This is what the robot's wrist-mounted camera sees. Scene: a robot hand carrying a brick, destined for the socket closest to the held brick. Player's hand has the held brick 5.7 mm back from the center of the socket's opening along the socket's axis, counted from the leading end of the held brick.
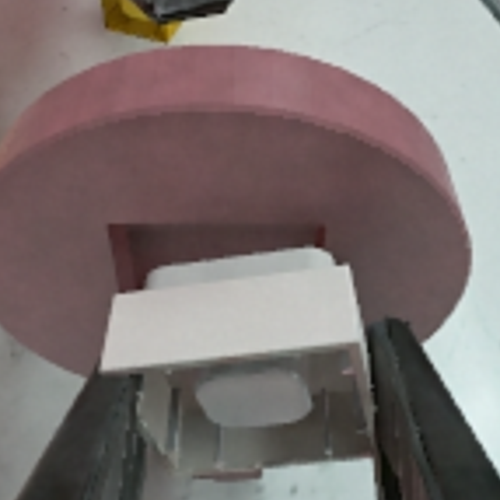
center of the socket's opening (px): (218, 287)
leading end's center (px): (253, 308)
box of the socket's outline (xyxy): [106, 223, 326, 340]
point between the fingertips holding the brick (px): (251, 353)
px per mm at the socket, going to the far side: 3.5
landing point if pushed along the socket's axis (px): (253, 271)
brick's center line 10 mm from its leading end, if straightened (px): (253, 382)
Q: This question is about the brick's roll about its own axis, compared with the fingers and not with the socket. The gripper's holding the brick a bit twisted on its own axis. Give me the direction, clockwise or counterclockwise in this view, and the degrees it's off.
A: Counterclockwise, 12°
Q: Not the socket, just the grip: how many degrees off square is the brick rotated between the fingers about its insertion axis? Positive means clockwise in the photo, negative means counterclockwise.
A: -12°
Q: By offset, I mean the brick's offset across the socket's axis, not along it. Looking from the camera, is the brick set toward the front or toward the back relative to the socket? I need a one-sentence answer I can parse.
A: It is set toward the front.
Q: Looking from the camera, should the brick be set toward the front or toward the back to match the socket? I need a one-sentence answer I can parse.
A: It should be set toward the back.
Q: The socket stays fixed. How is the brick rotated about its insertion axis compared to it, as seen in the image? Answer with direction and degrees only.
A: counterclockwise 12 degrees
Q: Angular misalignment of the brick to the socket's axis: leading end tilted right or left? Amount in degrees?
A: 0 deg
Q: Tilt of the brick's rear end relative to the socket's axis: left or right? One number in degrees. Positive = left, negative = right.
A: 0
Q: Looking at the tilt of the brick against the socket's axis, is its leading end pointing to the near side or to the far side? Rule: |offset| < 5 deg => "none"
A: none
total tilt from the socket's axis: 1 deg
